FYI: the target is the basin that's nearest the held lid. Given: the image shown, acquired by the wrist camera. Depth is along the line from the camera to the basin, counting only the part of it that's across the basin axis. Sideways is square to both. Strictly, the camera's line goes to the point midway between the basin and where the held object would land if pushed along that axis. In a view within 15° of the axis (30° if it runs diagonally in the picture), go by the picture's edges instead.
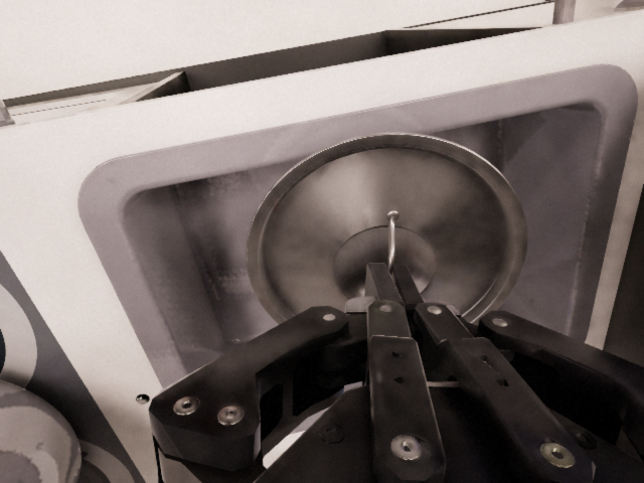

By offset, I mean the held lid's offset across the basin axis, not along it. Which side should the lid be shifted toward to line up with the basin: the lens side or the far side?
the far side
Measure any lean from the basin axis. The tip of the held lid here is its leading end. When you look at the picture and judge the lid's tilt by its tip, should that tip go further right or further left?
The tip should go further left.
